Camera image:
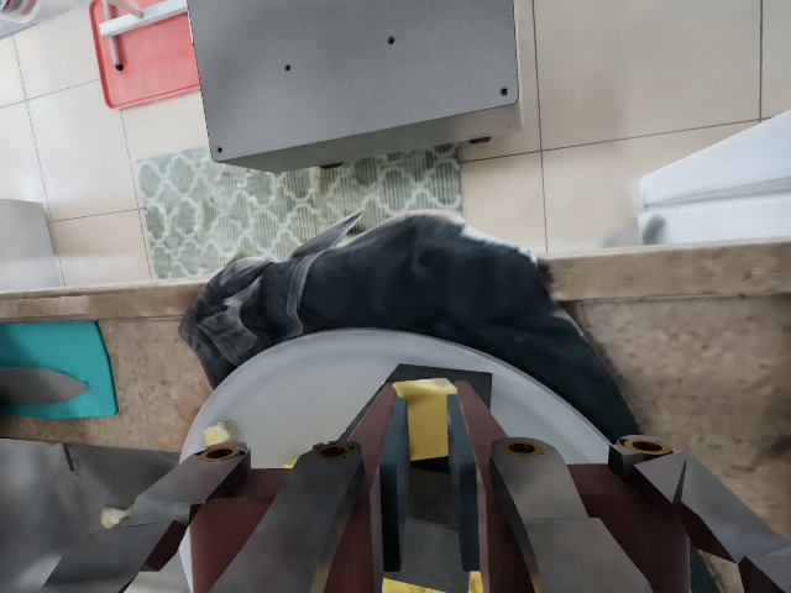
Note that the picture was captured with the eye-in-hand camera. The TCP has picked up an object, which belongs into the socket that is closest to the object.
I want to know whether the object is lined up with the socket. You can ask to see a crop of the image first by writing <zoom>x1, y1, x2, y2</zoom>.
<zoom>300, 340, 510, 550</zoom>
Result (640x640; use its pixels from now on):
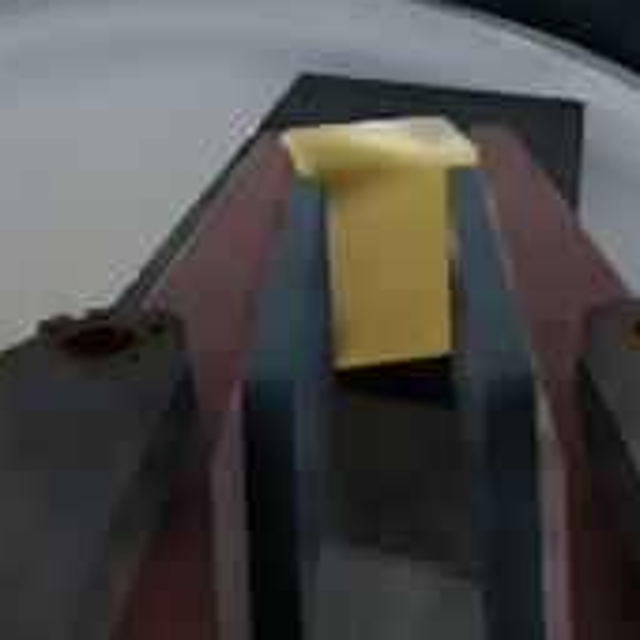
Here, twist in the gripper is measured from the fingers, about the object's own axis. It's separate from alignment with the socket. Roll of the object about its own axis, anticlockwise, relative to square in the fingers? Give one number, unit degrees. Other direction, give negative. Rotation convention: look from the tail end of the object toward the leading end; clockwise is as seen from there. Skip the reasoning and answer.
+16
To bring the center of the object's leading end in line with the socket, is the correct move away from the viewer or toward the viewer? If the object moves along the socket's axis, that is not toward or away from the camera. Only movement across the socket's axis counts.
Away
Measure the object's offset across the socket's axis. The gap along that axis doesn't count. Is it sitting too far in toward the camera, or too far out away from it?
Too far in toward the camera
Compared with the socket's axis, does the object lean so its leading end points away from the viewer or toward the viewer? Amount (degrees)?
Toward, 1°
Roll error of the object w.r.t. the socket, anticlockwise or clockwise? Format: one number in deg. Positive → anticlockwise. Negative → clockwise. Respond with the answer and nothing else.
+27
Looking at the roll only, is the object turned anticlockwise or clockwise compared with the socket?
Anticlockwise
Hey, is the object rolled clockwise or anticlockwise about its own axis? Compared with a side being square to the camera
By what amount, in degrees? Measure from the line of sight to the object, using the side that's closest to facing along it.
Anticlockwise, 16°
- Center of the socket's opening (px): [383, 350]
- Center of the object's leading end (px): [382, 330]
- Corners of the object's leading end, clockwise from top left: [281, 310], [445, 290], [490, 353], [310, 376]
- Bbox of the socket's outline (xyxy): [263, 297, 494, 413]
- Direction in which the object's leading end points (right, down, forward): [0.02, 0.99, 0.14]
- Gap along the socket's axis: 8 mm
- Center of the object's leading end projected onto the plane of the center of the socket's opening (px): [380, 409]
